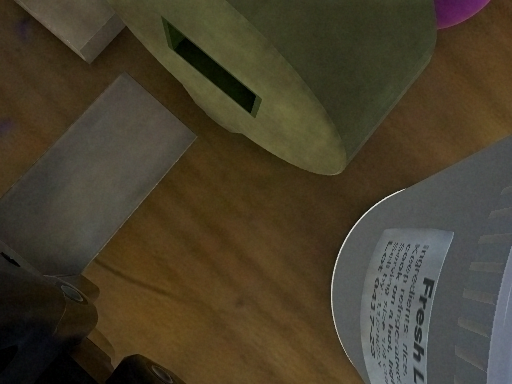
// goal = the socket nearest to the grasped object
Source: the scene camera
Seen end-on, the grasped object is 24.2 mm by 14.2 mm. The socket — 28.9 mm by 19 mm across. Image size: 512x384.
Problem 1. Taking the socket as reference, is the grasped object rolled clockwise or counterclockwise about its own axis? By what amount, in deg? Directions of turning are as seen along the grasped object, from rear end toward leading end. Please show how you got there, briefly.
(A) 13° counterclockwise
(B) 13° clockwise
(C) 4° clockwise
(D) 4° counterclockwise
Across its leading end, its midline runs from (120, 77) to (191, 140)
Matched to the socket, that would run from (120, 81) to (193, 138)
So it's rolled about 13° clockwise
Answer: B
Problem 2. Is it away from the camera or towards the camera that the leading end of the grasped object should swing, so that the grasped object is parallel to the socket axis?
towards
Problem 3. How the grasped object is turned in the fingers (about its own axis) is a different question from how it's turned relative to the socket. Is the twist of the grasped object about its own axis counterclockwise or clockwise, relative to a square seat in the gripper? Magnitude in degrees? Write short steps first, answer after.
Across its leading end, its midline runs from (120, 77) to (191, 140)
Square in the fingers, that would run from (120, 81) to (193, 138)
So it's rolled about 13° clockwise
Answer: clockwise, 13°
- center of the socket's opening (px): (211, 71)
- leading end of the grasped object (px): (156, 110)
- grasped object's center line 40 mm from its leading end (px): (49, 228)
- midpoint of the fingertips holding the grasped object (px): (16, 280)
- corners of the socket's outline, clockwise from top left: (166, 21), (256, 95), (250, 113), (173, 49)
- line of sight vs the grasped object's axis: 73°
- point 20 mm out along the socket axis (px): (163, 127)
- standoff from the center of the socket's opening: 17.6 mm
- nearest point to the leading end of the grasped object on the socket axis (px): (169, 120)
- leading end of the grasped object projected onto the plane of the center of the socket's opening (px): (199, 60)
